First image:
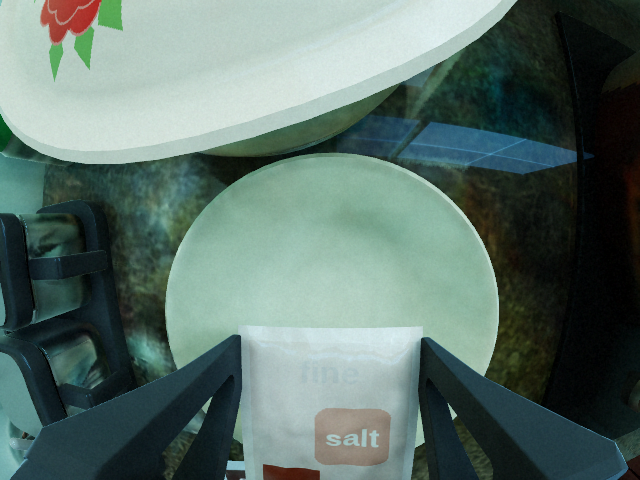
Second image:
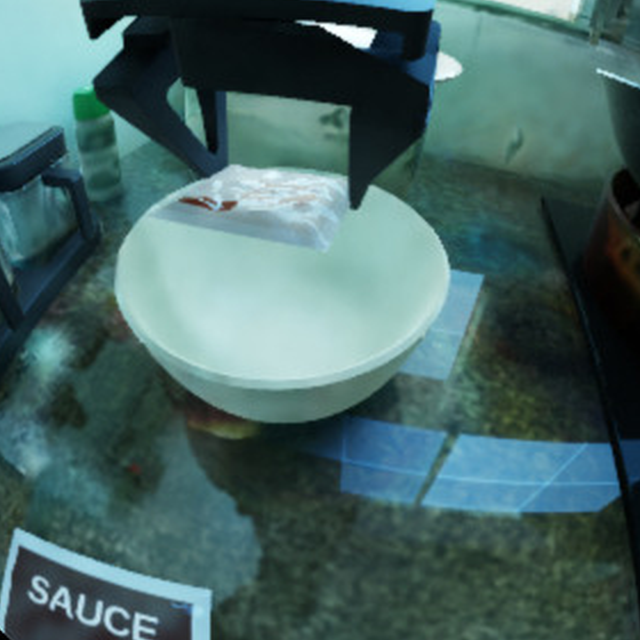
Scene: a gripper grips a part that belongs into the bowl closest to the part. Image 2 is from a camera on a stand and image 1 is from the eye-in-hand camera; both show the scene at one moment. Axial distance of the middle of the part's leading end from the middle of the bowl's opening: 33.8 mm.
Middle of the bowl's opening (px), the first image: (330, 340)
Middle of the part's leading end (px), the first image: (328, 422)
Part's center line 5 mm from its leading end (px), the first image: (328, 427)
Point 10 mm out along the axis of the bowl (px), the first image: (330, 349)
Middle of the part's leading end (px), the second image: (264, 198)
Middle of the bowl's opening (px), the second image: (280, 241)
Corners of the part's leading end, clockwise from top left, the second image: (143, 215), (228, 166), (358, 186), (327, 251)
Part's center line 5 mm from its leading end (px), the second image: (265, 186)
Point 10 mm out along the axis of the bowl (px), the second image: (280, 223)
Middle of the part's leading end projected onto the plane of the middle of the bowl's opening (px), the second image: (267, 267)
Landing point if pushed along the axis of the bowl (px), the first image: (330, 378)

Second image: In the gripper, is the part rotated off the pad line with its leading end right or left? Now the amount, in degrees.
Can't tell exactly from this view: probably between 7 deg left and 29 deg right. I'd look again from closer, or from another side.

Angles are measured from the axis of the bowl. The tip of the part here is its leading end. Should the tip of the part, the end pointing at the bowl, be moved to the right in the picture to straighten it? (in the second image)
Yes

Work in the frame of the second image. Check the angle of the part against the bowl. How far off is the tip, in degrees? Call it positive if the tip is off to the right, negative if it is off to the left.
-4°

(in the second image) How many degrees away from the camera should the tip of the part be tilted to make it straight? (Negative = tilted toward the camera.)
11°

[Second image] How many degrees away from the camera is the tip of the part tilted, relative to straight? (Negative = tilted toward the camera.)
-11°

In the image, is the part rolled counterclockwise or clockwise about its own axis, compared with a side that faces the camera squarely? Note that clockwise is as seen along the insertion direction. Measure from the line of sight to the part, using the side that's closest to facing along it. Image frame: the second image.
Clockwise

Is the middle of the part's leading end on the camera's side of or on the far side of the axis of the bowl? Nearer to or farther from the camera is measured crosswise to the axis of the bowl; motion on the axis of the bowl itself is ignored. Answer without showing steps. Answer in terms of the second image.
Camera's side

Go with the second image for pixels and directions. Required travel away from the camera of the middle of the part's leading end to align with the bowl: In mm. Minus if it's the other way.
18.5
